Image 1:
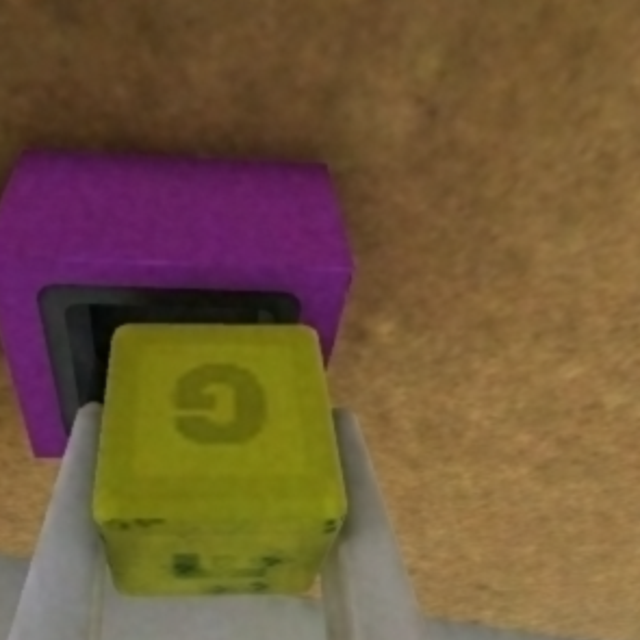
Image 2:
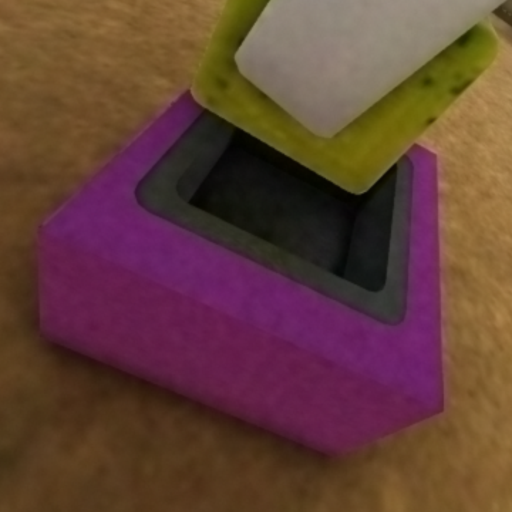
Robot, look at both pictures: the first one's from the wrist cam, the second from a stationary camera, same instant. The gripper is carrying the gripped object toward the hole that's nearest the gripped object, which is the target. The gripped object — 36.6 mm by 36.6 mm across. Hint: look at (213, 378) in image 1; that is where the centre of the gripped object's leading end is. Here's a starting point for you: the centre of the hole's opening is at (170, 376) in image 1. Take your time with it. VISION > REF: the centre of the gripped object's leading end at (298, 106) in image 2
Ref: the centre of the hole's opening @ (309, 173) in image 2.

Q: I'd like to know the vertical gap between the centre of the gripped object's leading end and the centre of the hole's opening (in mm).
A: 7.7 mm

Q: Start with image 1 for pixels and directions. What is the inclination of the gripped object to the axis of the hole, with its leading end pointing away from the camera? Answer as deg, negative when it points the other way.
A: -5

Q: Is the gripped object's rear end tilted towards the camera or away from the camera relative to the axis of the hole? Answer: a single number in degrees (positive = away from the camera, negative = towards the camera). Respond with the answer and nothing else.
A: 5

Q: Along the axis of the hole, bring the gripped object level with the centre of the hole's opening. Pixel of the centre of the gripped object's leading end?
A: (212, 350)

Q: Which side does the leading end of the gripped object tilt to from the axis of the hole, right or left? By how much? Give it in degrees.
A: left, 1 degree

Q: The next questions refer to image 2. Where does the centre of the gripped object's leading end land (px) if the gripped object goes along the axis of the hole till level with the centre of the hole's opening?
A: (285, 131)

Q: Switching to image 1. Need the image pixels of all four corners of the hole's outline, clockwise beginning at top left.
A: (62, 302), (276, 309), (255, 434), (83, 430)

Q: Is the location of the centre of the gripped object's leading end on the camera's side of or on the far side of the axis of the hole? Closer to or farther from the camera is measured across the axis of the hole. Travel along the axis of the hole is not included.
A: camera's side

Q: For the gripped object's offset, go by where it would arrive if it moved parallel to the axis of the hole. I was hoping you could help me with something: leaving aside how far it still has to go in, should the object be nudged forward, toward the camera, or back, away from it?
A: back

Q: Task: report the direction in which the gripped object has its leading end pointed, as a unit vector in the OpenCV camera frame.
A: [-0.02, -0.76, 0.65]

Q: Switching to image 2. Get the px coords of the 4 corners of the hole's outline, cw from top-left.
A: (255, 82), (398, 160), (384, 298), (167, 193)

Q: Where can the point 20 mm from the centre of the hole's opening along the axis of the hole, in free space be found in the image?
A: (354, 102)

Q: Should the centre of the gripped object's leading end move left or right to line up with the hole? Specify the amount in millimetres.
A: right, 9.1 mm

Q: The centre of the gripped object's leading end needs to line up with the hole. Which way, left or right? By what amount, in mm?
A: right, 9.1 mm
